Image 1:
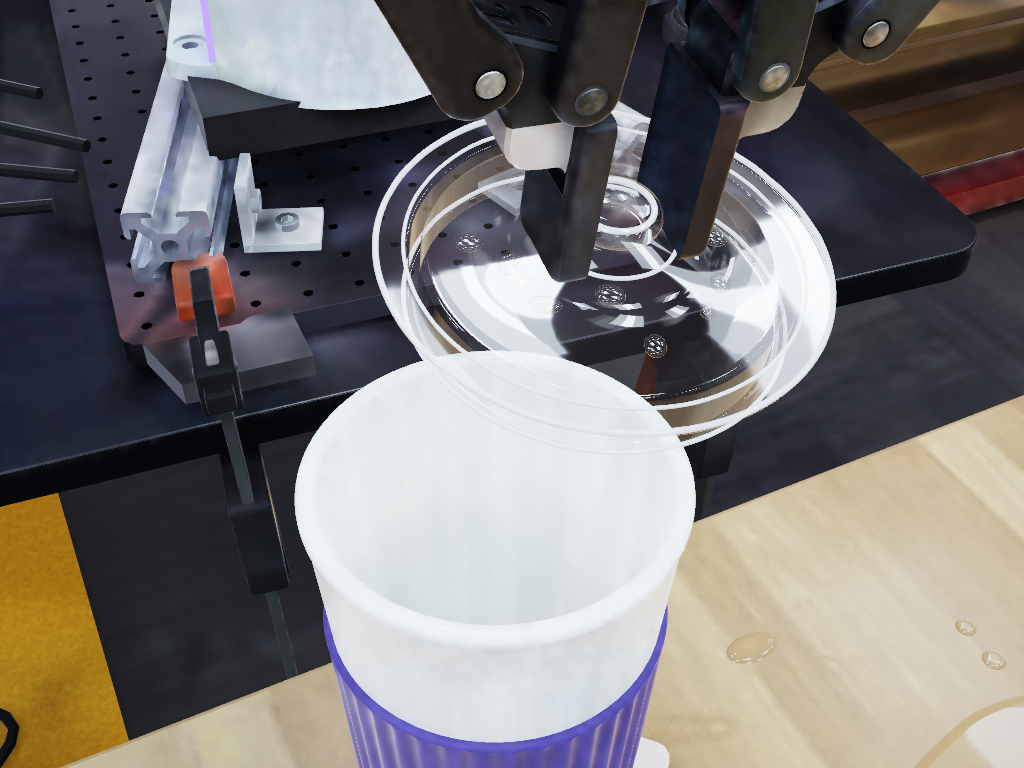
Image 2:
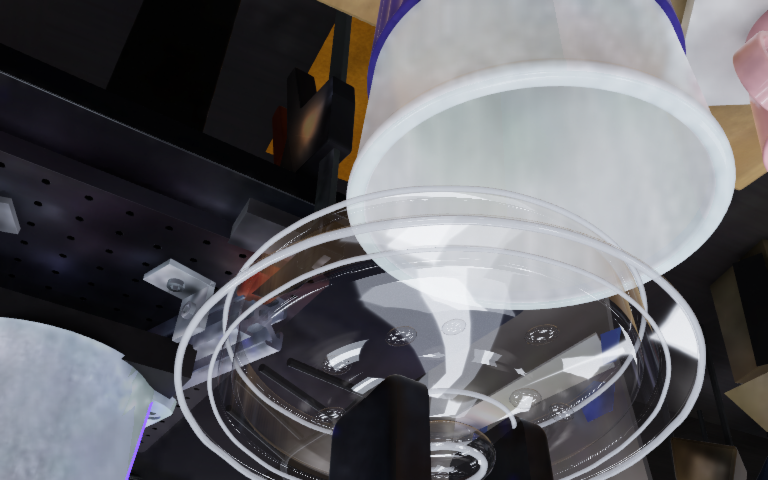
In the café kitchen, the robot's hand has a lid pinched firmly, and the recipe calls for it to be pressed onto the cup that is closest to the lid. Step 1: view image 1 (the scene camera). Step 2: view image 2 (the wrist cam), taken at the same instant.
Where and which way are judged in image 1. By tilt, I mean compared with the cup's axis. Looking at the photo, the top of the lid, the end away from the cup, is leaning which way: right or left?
right
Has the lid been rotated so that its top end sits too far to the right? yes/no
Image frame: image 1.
yes
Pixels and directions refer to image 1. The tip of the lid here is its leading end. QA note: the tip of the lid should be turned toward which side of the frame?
Right
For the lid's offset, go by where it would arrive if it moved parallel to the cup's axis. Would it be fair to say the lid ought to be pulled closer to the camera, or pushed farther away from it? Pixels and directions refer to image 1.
pulled
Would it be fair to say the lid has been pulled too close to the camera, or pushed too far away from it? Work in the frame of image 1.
pushed
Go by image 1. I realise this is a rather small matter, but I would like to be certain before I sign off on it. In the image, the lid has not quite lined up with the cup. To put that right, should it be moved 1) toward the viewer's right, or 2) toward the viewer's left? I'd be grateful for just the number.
2
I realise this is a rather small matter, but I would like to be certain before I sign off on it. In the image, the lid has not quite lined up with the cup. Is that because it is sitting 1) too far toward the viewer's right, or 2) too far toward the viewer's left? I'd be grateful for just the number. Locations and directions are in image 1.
1
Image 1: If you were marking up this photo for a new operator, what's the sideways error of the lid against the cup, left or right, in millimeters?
Right, 20 mm
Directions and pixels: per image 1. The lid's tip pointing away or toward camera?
away
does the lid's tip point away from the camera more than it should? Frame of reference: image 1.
yes
